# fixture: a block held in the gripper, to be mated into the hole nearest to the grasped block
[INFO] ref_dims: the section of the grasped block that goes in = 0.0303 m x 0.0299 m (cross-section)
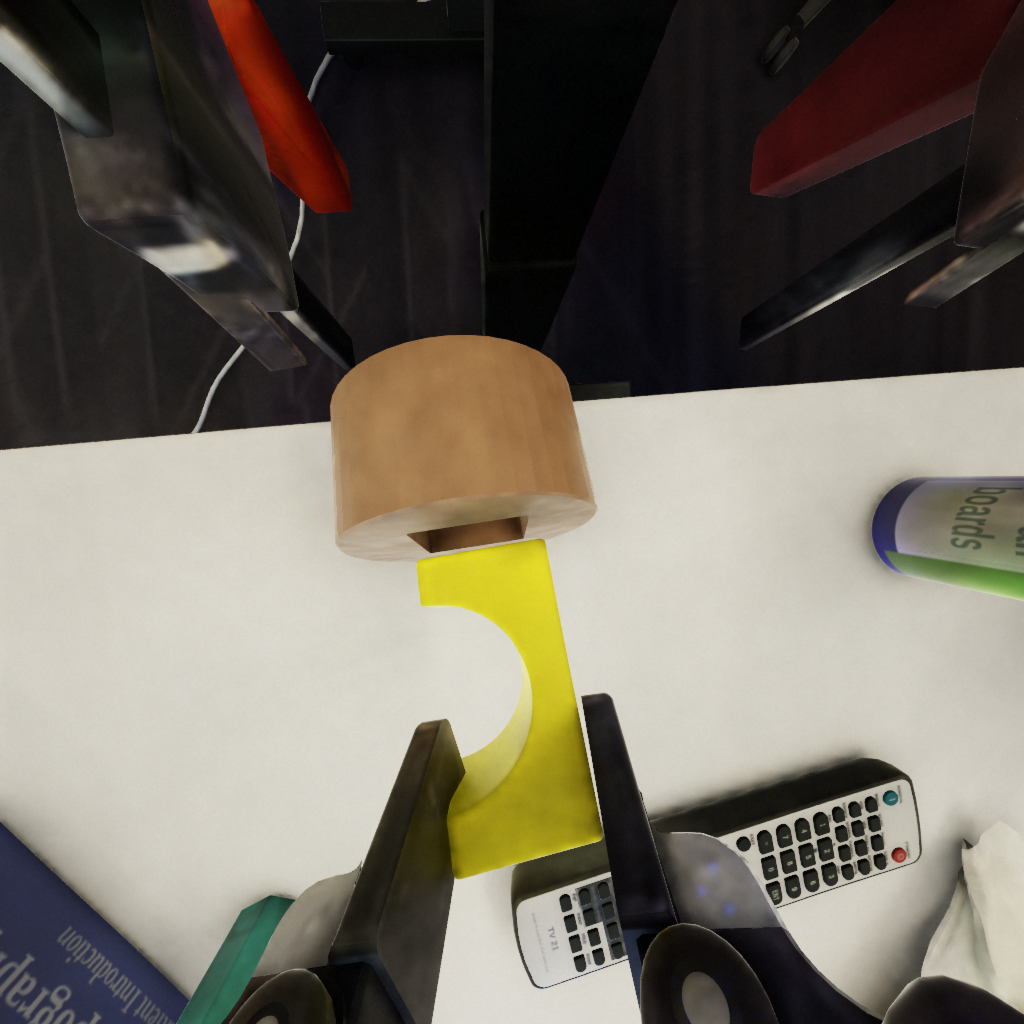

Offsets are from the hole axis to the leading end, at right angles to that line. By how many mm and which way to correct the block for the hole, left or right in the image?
1.6 mm left

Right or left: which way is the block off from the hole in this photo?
It's off to the right.

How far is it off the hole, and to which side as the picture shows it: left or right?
1.6 mm to the right

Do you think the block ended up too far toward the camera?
Yes

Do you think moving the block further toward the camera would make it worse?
Yes

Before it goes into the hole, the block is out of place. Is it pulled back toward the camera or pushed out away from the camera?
Pulled back
